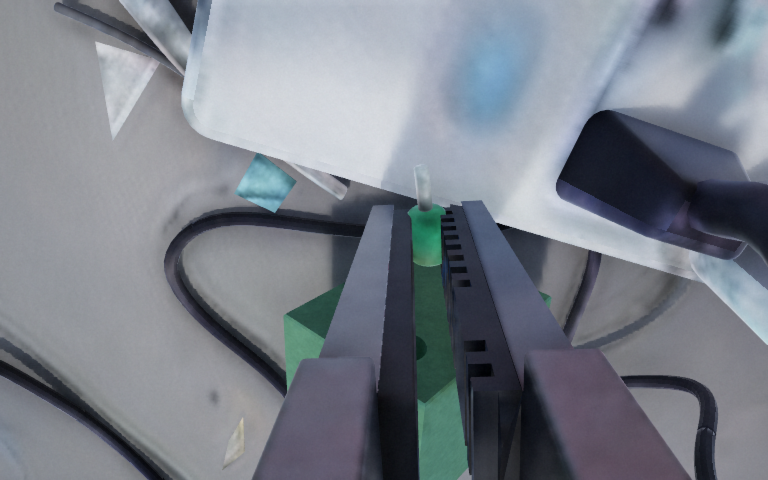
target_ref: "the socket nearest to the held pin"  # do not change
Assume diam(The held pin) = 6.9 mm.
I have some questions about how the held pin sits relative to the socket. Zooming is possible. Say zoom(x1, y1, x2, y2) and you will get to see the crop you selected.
zoom(190, 90, 500, 400)
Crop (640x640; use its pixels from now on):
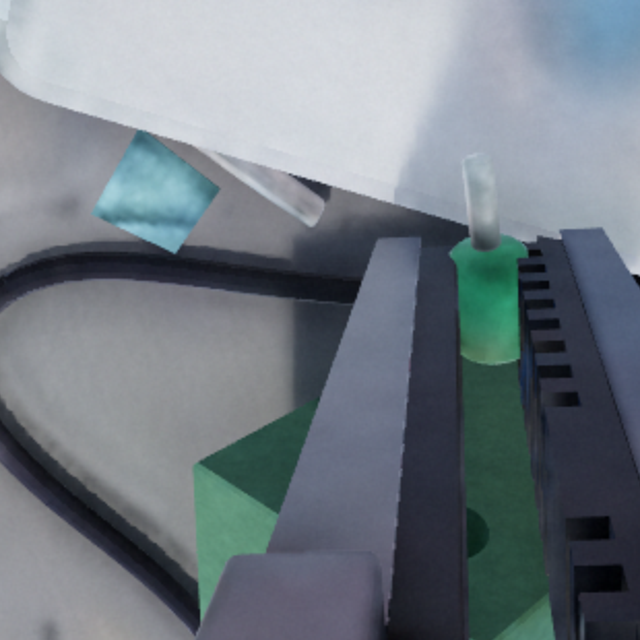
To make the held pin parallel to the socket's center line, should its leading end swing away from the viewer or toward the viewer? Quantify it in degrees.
0°
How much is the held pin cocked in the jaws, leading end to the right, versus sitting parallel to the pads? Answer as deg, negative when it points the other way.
4
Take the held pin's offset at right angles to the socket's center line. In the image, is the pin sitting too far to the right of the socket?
Yes
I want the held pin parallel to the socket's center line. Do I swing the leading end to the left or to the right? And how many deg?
left, 10°
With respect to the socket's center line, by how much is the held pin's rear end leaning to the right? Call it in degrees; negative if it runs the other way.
-10
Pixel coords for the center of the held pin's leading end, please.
[496, 346]
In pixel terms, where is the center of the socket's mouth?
[441, 530]
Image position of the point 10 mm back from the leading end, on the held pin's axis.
[485, 236]
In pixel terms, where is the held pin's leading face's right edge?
[539, 344]
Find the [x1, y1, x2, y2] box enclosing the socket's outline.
[394, 501, 489, 562]
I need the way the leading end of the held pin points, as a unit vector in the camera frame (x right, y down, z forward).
[0.13, 0.88, 0.45]
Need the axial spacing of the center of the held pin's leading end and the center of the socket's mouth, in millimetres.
19.3 mm
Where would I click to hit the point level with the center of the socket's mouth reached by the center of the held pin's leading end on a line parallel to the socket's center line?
[479, 531]
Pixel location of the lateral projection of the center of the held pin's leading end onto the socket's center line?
[455, 345]
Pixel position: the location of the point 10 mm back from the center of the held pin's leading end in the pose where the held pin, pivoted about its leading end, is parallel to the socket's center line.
[507, 236]
